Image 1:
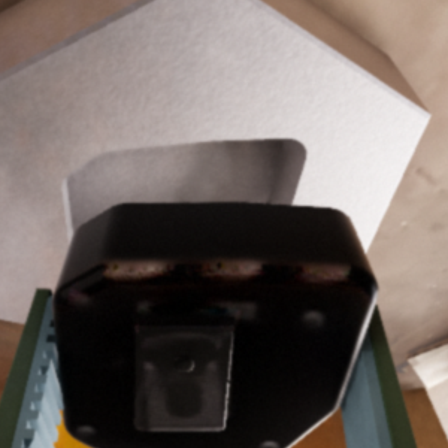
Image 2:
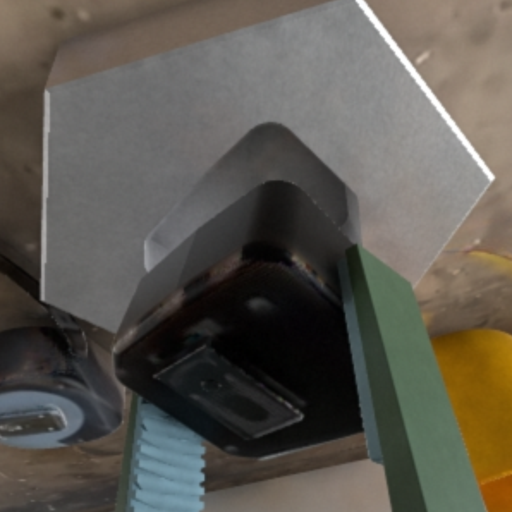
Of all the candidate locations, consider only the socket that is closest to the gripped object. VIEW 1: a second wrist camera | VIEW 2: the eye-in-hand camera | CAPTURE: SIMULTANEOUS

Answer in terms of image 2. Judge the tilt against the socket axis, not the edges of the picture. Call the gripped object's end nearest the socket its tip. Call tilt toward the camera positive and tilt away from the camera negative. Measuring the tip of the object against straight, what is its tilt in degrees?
-5°

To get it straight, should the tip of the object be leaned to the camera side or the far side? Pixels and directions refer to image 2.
Lean it 5° to the camera side.

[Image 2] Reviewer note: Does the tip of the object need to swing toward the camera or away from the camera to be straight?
The tip needs to swing 5° toward the camera.

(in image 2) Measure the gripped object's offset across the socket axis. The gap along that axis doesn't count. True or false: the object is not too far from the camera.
True

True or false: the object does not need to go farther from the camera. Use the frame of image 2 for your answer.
False

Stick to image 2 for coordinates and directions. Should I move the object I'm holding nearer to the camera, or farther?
I should move it farther.

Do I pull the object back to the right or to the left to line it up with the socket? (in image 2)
right

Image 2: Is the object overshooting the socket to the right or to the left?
left

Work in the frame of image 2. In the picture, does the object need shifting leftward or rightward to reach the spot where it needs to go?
It needs shifting rightward.

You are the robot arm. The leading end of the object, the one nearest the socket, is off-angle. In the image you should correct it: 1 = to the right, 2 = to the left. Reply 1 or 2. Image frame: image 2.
2

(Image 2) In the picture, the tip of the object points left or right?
right

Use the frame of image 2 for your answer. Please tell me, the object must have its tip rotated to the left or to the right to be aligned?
To the left.
